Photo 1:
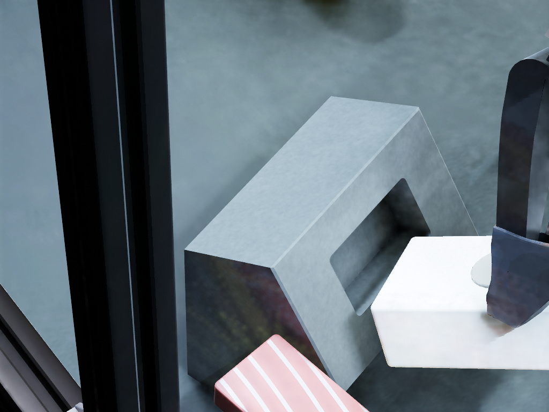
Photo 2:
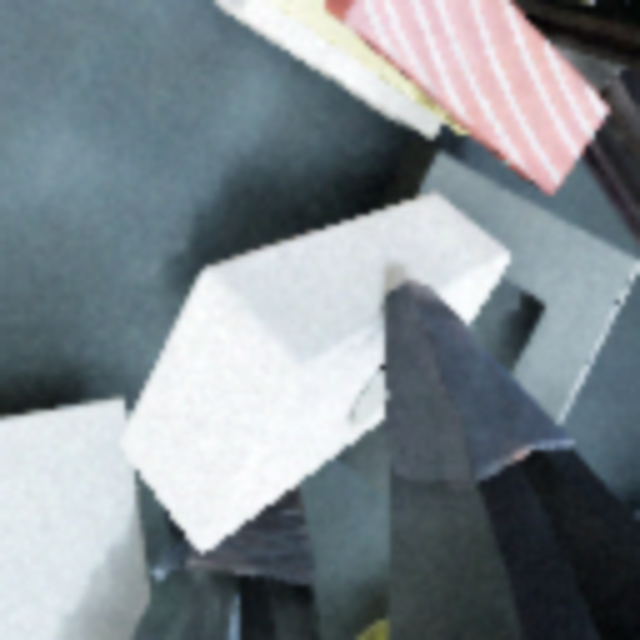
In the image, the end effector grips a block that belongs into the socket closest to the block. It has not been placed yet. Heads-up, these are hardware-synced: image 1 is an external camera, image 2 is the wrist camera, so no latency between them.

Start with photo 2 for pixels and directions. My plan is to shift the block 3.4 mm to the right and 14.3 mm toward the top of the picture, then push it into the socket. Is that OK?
No. That move goes the wrong way. Tilt the block's rear end 15 degrees to the right and 13 degrees toward the top of the picture, pivoting on its leading end. Roll it 8 degrees anticlockwise, as seen from its rear end. Move the block 3.4 mm to the right and 14.3 mm toward the bottom of the picture. Then push it straight in.
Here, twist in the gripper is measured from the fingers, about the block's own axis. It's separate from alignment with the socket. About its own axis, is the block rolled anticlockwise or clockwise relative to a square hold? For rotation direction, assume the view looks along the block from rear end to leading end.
anticlockwise
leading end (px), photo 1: x=399, y=301
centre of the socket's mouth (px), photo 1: x=381, y=246
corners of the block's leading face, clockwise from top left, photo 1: x=410, y=234, x=428, y=295, x=386, y=369, x=367, y=306
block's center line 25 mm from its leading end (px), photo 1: x=478, y=301
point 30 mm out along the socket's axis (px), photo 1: x=457, y=260
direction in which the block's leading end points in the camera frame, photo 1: [-0.88, 0.02, 0.47]
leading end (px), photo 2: x=433, y=286
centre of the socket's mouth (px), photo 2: x=461, y=351
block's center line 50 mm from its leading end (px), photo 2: x=290, y=363
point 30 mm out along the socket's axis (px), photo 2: x=427, y=366
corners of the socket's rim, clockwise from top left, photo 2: x=456, y=249, x=547, y=304, x=466, y=461, x=378, y=397
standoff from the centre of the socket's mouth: 10.4 mm
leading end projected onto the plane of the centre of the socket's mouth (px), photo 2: x=445, y=285
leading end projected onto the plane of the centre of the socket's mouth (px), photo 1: x=373, y=295
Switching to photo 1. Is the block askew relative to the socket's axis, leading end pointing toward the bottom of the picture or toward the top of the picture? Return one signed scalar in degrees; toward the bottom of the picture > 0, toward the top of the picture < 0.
11
